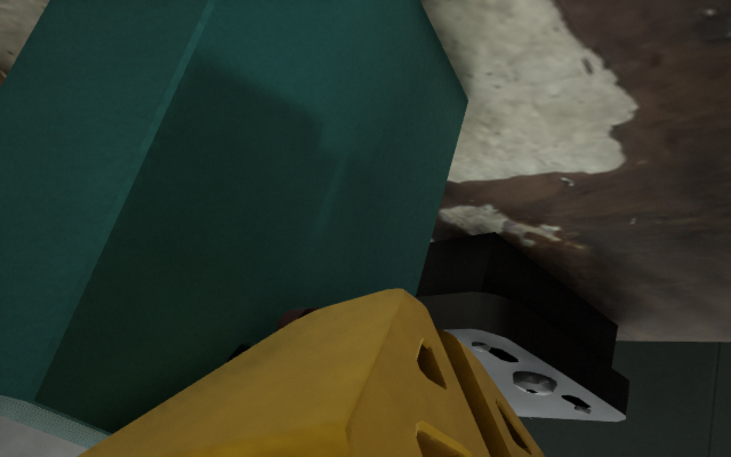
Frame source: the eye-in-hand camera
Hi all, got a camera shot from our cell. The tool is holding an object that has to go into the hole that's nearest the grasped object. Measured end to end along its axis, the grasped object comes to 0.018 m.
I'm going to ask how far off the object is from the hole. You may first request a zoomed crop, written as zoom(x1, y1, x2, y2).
zoom(70, 180, 340, 450)
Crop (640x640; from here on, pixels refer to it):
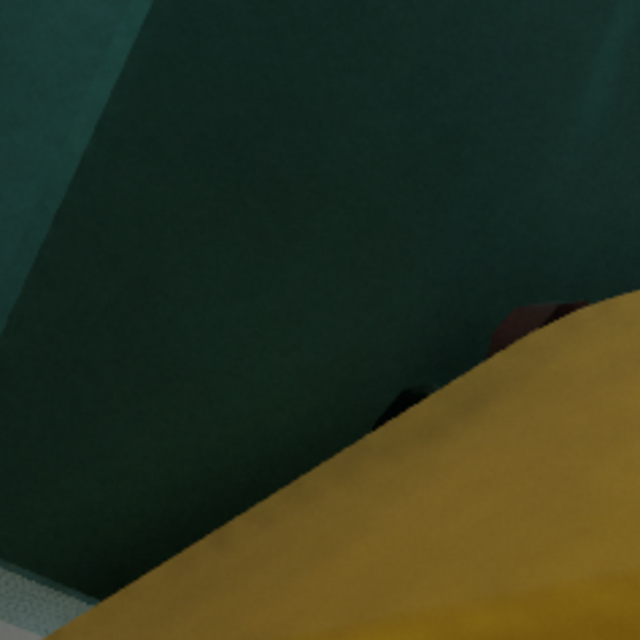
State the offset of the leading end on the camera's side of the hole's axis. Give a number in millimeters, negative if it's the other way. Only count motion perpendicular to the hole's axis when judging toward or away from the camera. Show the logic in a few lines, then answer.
Leading end at [536, 383], hole at [416, 477]
Gap along the axis ≈ 5.9 mm
Pushed straight in, it lands at [445, 369]
Its miss has a component of 8.6 px farther from the camera
Scale that way ≈ 10.98 px/mm
Offset = 8.6 / 10.98 = 0.8 mm
=> -0.8
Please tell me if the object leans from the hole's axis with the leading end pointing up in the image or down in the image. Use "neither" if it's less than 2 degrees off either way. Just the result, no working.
down
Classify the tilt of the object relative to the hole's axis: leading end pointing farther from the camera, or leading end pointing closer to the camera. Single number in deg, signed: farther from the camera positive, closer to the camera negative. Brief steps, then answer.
If it were straight, the object would be seen about 57° from end-on
It's seen about 48° from end-on
Its rear end leans 57 - 48 = 9° closer to the camera, so its leading end points farther from the camera
=> 9
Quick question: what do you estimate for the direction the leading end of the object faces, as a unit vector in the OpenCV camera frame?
[-0.80, 0.11, 0.59]
